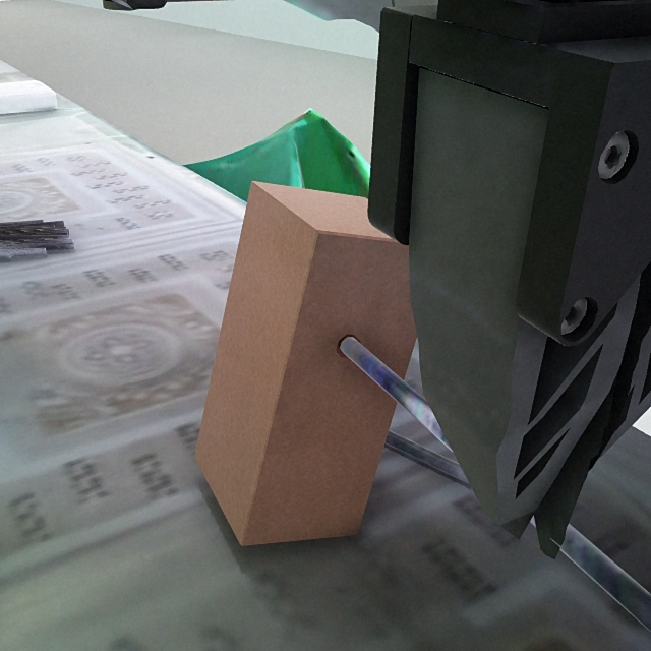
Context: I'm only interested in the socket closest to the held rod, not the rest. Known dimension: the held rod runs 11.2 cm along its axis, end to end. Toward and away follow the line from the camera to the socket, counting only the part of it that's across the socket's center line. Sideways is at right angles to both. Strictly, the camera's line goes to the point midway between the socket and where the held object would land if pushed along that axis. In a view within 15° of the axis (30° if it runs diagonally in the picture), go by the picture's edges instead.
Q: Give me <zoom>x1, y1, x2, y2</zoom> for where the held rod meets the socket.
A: <zoom>280, 300, 410, 430</zoom>
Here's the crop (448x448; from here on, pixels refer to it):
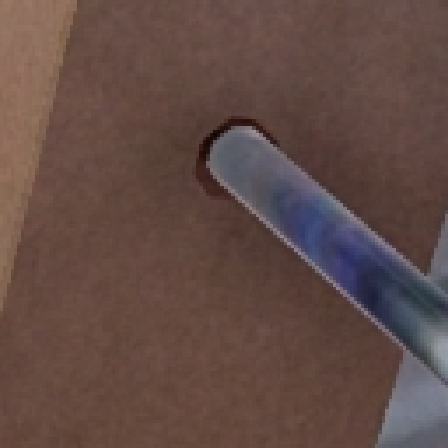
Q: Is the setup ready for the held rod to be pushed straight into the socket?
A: Not yet. Swing the held rod's rear end 5° closer to the camera, pivoting on its leading end. Move the held rod 1.8 mm farther from the camera. Then slide it straight in.
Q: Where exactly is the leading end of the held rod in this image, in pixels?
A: [234, 153]
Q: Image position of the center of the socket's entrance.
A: [236, 158]
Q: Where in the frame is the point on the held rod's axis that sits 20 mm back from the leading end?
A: [383, 285]
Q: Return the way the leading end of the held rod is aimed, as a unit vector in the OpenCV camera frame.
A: [-0.50, -0.44, 0.75]
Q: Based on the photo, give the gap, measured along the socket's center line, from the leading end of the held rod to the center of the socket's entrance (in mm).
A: 1.6 mm
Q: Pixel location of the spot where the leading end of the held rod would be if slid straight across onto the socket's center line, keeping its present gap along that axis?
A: [246, 167]
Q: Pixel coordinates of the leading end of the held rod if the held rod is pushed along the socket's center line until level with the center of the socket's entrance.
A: [224, 144]
